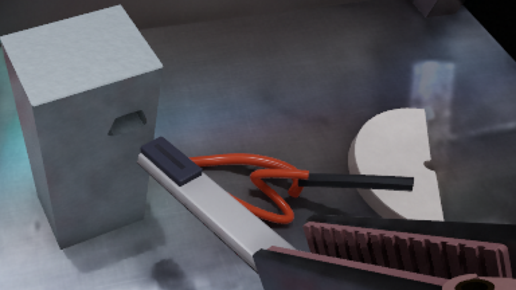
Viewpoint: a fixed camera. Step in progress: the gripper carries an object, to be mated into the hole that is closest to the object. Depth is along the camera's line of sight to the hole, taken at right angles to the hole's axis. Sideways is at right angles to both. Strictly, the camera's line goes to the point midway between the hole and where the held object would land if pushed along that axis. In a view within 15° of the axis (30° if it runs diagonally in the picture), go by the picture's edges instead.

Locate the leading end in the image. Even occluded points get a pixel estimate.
[150, 148]

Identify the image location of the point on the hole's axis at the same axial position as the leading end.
[141, 146]

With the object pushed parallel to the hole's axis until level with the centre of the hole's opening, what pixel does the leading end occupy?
[136, 126]

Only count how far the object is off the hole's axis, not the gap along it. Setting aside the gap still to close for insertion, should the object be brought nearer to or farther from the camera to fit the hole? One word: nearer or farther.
nearer

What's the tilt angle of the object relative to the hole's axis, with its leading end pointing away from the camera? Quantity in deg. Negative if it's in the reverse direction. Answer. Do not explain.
7

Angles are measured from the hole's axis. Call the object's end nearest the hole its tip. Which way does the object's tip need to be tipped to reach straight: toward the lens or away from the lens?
Toward the lens, by 7°.

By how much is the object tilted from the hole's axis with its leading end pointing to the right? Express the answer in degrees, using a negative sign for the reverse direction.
-14
